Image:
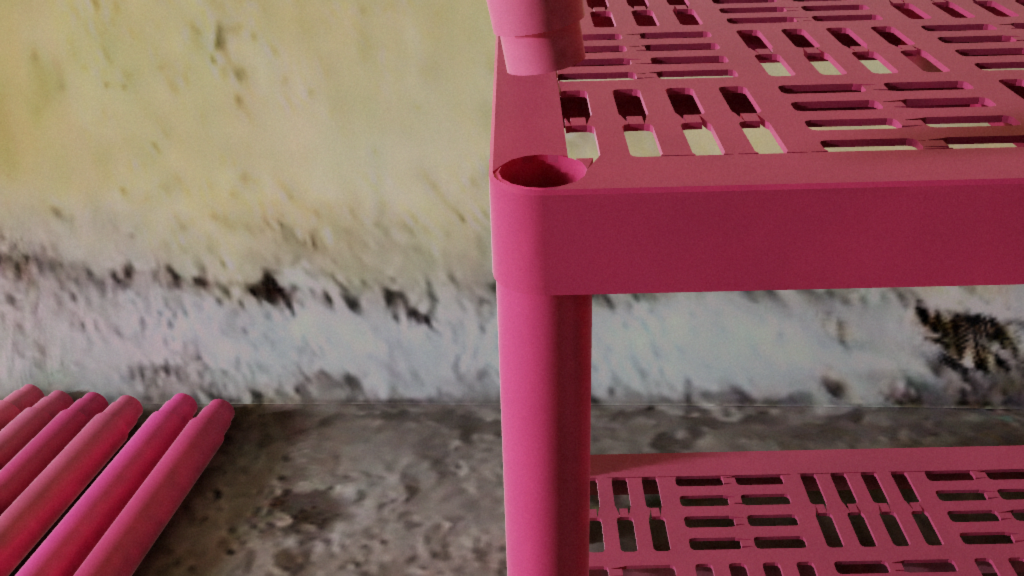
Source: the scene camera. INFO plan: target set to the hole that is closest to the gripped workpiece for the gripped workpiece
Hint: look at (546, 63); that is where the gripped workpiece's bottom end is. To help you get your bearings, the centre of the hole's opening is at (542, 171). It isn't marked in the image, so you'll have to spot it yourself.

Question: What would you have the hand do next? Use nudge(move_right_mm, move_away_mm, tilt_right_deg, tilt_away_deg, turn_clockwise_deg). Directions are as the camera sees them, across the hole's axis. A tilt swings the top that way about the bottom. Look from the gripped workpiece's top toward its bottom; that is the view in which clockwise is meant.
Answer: nudge(-1.1, 6.4, 10, -2, 0)
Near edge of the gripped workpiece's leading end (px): (546, 73)
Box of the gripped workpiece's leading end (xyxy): [506, 51, 585, 75]
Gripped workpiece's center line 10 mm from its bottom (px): (538, 18)
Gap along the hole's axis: 28 mm
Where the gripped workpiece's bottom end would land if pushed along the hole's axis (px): (547, 181)
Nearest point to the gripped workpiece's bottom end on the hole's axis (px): (541, 55)
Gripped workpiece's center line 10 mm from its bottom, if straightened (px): (545, 18)
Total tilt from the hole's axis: 10°
